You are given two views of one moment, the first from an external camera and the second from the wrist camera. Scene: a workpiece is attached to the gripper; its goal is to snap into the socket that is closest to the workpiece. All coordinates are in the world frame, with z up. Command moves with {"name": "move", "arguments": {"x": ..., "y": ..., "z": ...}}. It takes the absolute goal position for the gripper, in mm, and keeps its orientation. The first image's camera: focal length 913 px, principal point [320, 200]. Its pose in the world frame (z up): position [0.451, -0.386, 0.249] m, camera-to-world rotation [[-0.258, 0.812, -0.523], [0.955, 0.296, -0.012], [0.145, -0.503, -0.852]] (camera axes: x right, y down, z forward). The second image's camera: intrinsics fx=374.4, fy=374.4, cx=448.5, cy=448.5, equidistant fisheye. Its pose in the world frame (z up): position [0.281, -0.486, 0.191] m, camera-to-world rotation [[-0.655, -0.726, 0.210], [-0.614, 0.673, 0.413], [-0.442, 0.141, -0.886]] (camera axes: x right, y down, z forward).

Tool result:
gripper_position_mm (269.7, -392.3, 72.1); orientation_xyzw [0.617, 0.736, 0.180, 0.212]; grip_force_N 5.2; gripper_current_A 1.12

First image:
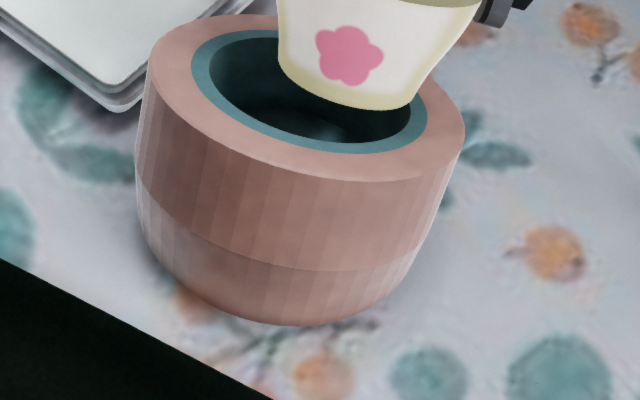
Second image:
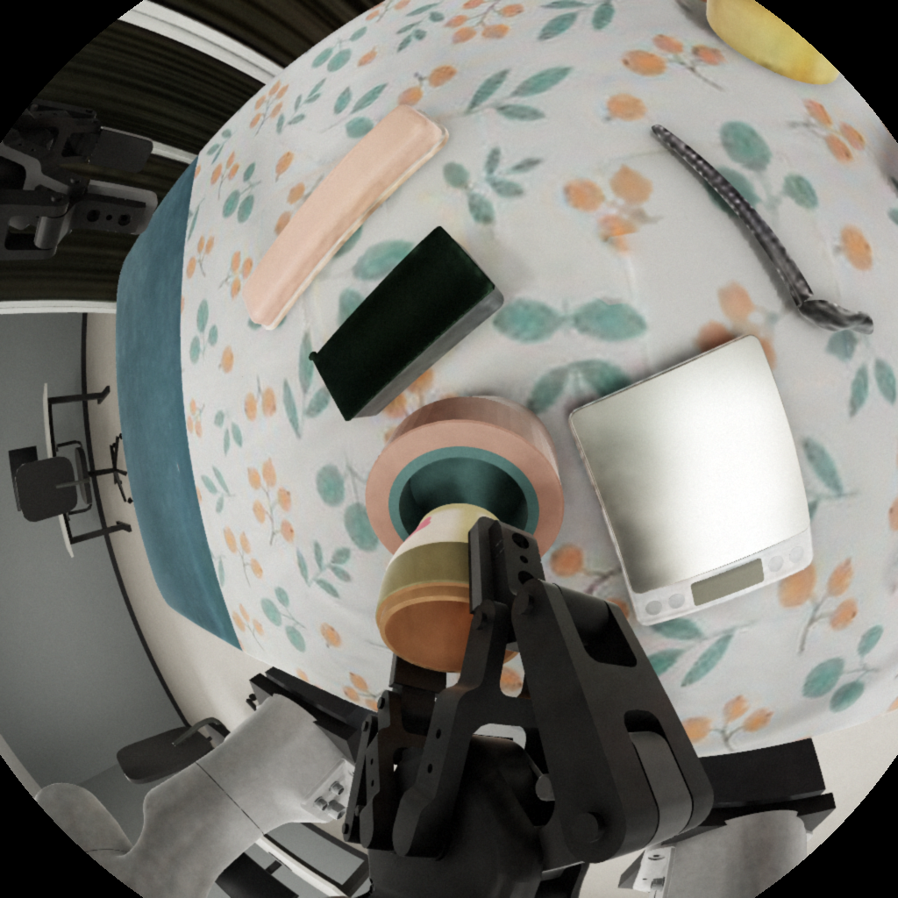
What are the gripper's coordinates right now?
(269.7, -392.3, 72.1)
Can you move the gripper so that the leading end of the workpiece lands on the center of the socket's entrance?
{"name": "move", "arguments": {"x": 276.7, "y": -400.7, "z": 72.1}}
